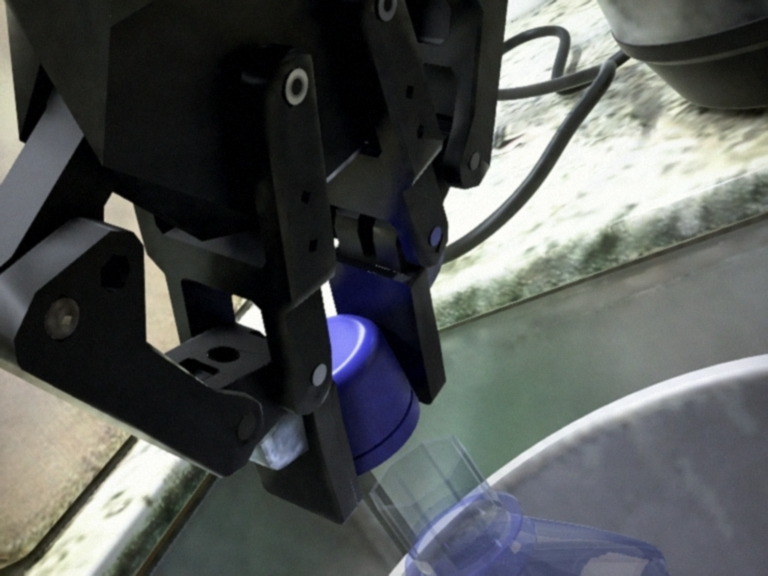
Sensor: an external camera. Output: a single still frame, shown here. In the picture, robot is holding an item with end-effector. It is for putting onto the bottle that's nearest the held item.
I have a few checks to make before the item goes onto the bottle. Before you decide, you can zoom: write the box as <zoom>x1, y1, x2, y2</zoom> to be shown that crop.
<zoom>220, 266, 530, 576</zoom>
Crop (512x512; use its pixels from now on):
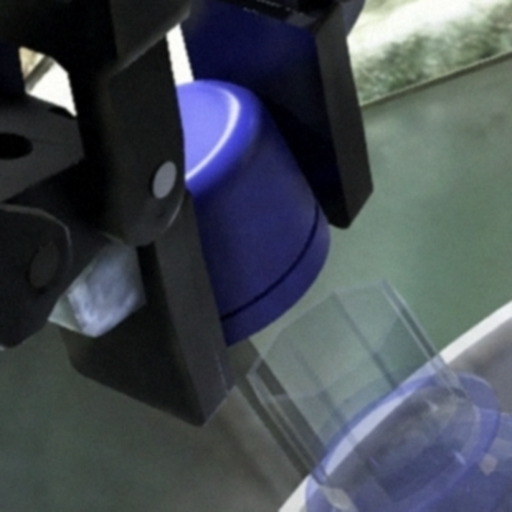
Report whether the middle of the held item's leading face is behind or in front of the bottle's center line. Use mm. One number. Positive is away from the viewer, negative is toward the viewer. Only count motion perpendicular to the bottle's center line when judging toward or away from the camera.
-5.4
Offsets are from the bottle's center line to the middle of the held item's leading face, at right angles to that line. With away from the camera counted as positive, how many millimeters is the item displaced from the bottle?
-5.4 mm
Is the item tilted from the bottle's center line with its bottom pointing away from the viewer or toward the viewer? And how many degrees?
Away, 11.4°
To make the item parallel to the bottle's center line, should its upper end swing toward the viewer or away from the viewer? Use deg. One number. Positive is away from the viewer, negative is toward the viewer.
+11.4
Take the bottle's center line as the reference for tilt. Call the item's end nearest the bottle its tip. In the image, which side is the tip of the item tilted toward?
Left
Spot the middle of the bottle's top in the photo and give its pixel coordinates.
[325, 339]
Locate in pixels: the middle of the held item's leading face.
[221, 272]
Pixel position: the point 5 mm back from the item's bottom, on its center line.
[206, 244]
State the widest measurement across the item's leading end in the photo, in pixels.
235 px
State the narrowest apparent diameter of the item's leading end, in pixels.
132 px
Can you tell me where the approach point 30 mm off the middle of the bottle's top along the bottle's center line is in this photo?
[212, 174]
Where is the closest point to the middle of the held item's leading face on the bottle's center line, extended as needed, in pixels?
[251, 232]
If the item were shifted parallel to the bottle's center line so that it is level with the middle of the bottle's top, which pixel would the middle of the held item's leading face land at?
[297, 380]
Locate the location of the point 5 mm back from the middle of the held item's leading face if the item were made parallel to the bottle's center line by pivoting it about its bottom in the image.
[202, 243]
